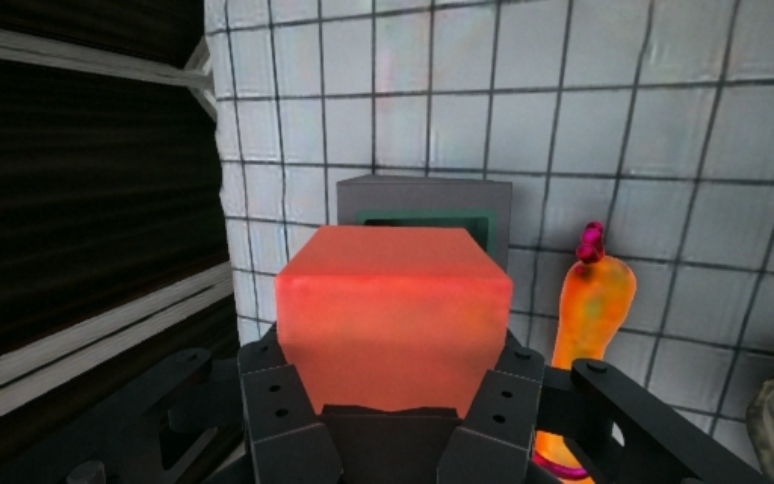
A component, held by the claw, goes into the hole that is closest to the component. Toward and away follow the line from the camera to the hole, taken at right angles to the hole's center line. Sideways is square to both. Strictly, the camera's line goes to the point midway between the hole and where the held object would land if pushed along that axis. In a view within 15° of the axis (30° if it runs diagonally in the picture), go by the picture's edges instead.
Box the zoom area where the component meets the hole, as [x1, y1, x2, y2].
[180, 120, 530, 470]
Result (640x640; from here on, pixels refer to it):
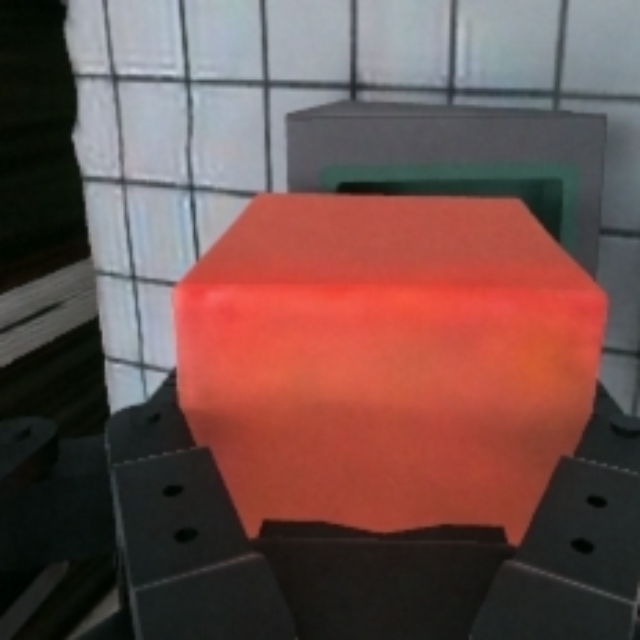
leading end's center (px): [385, 317]
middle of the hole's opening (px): [450, 291]
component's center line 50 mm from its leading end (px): [383, 420]
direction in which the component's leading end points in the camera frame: [0.02, -0.28, 0.96]
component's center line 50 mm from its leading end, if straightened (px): [418, 400]
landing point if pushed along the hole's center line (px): [375, 292]
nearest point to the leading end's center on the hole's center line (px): [469, 315]
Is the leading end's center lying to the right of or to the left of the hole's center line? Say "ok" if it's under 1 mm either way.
left
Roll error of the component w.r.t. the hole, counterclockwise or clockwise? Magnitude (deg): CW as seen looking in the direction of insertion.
clockwise, 1 degree
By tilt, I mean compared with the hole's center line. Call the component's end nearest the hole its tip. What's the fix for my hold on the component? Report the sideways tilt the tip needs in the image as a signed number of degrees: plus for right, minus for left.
-9°
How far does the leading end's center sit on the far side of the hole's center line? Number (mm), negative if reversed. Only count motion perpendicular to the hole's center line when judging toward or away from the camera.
-12.2
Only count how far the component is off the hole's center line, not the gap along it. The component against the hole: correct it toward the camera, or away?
away
